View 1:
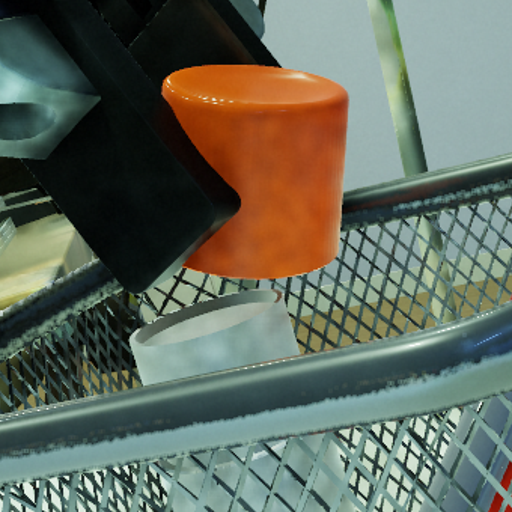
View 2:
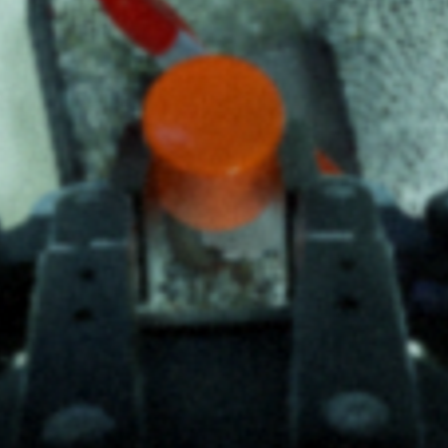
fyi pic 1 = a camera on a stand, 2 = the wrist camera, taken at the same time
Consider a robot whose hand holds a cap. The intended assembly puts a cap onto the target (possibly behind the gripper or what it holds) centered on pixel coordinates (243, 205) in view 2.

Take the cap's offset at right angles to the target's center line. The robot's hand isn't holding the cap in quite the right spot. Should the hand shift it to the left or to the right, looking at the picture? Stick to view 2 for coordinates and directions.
It should shift it to the right.

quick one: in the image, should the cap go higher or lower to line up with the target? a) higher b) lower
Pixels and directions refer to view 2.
b

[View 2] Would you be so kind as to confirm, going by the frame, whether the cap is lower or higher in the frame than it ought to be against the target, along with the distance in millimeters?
Higher, 7 mm

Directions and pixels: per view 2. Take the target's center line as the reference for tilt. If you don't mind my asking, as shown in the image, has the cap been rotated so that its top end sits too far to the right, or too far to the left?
Its top end sits 2° too far to the left.

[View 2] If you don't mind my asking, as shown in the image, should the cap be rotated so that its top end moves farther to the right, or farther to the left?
Its top end should move 2° farther to the right.

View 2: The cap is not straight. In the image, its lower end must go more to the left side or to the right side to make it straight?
left

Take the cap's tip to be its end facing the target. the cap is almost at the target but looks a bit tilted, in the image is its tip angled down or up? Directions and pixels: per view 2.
its tip is angled down.

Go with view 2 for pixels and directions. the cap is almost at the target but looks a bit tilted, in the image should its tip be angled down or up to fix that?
its tip should be angled up.
